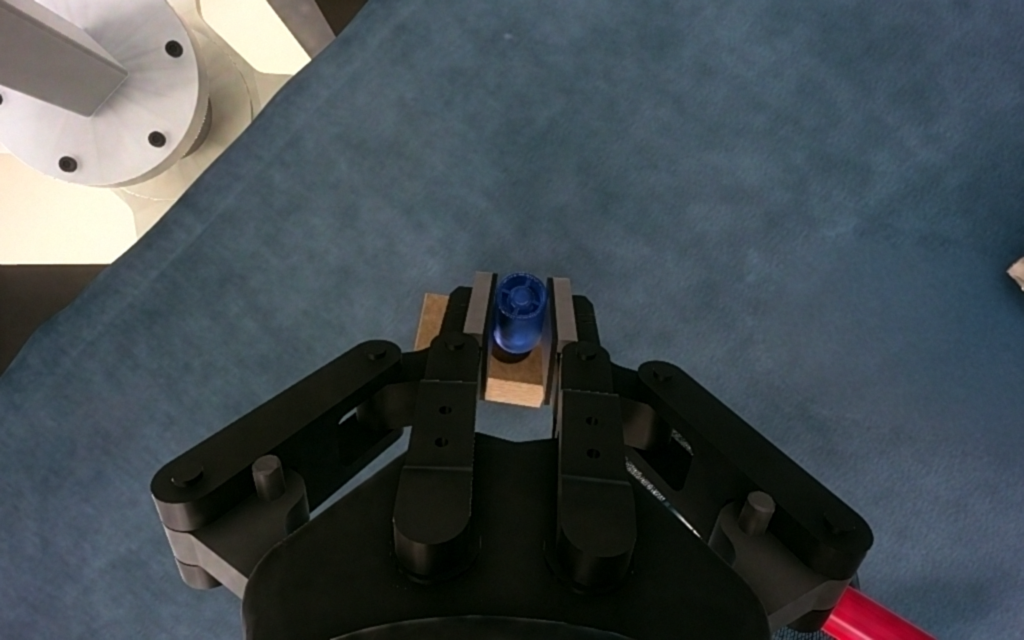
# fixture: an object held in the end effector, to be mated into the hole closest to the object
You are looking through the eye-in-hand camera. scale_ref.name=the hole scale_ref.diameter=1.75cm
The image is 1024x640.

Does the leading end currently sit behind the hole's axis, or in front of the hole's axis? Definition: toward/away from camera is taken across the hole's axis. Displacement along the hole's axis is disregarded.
in front

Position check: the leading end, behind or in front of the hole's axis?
in front

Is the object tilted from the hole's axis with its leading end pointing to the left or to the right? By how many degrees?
right, 0.6°

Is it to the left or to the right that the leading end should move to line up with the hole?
left

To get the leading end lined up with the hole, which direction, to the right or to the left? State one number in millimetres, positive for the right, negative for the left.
-2

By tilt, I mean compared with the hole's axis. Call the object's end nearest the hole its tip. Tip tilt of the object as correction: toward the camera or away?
As correction, the tip should be tilted 2.2° away from the camera.

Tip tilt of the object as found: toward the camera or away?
As found, the tip is tilted 2.2° toward the camera.

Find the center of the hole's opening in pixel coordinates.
[510, 340]

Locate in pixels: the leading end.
[517, 330]

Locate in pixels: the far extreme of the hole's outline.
[513, 318]

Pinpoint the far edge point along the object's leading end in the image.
[520, 308]

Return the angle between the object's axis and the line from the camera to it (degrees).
20.3°

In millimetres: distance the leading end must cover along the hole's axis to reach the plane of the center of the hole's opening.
17 mm

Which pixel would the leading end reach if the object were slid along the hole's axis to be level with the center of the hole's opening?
[515, 345]
